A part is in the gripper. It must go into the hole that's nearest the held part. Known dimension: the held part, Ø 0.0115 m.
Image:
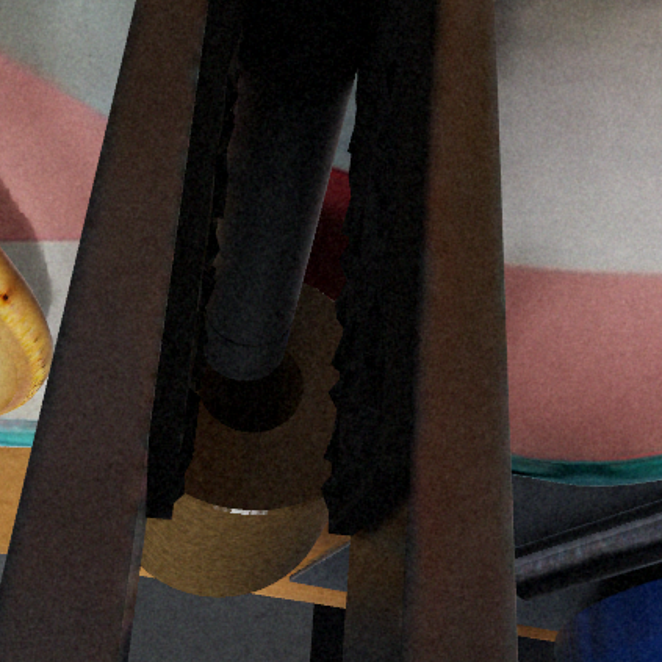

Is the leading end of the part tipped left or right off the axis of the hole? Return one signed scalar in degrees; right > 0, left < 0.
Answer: +2
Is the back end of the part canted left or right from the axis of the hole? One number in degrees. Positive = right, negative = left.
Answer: -2
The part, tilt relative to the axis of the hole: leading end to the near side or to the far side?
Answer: Near side
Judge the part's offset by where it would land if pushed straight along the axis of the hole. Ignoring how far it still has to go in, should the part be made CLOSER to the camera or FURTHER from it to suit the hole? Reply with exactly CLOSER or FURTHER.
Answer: CLOSER
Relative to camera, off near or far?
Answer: Far
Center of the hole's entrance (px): [250, 383]
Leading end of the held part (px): [242, 345]
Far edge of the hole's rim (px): [263, 337]
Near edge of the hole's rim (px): [237, 430]
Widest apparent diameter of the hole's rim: 107 px
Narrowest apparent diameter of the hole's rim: 95 px
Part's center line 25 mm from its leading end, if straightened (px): [268, 249]
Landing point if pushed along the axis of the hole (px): [236, 369]
